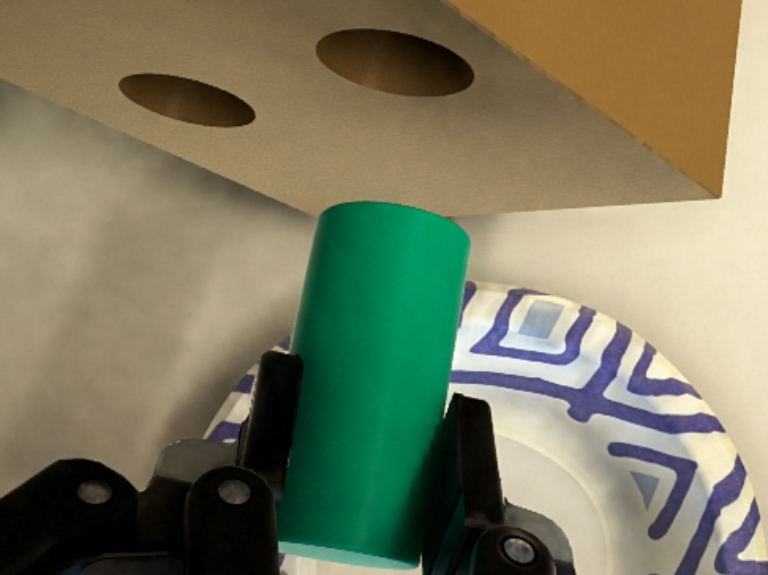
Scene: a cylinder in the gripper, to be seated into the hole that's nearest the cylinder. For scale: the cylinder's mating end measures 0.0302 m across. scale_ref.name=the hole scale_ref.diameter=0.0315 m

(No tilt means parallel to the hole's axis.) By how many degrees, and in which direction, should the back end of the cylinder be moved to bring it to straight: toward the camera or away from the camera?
6°, away from the camera
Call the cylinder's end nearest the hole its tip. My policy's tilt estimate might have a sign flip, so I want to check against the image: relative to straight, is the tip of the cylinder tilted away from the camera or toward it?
The tip is tilted away from the camera.
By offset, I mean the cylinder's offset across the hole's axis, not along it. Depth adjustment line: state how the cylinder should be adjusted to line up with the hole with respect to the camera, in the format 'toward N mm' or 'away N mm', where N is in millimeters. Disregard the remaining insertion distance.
toward 3 mm
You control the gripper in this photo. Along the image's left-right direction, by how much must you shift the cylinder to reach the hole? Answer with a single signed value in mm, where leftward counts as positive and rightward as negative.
+6 mm
